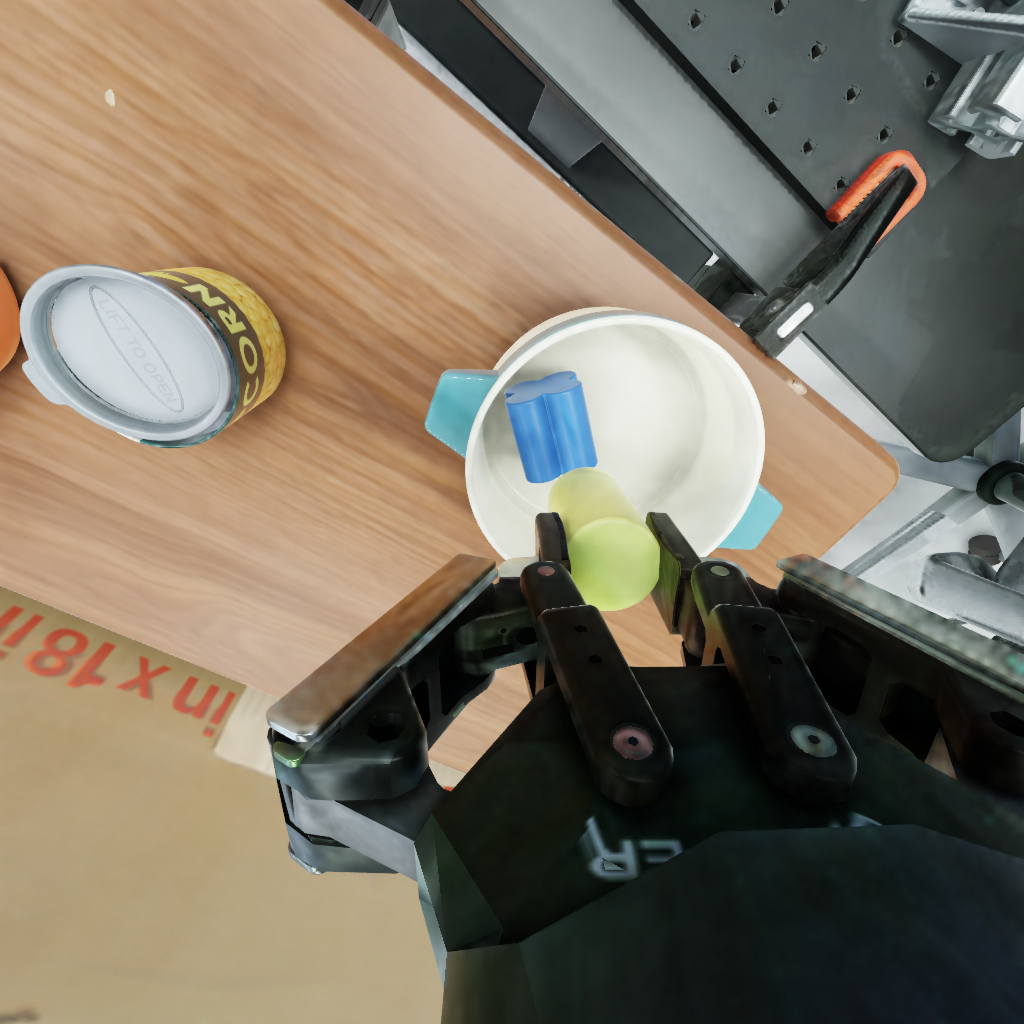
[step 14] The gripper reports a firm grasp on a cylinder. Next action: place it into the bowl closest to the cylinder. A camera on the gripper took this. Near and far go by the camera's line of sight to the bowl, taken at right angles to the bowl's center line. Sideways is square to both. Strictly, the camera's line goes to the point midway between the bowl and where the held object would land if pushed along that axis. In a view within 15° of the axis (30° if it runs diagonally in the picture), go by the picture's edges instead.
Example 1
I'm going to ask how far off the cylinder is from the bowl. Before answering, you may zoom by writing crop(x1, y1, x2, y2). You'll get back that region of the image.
crop(260, 140, 870, 750)
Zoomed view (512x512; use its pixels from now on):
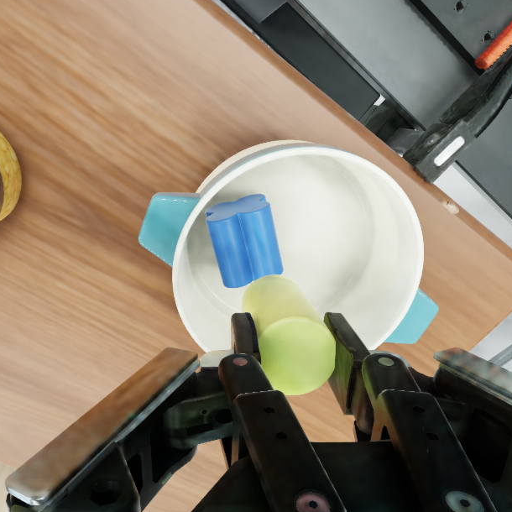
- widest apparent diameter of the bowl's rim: 247 px
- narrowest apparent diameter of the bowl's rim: 216 px
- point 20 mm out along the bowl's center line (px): [307, 297]
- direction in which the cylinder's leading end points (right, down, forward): [0.00, -0.33, 0.94]

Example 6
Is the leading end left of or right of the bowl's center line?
left
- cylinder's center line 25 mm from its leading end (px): [280, 324]
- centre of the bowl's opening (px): [298, 280]
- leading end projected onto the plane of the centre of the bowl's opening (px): [267, 290]

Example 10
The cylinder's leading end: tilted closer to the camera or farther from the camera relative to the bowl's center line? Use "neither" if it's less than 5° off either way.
farther
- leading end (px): [272, 305]
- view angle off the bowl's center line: 27°
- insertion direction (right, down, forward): [-0.04, -0.46, 0.88]
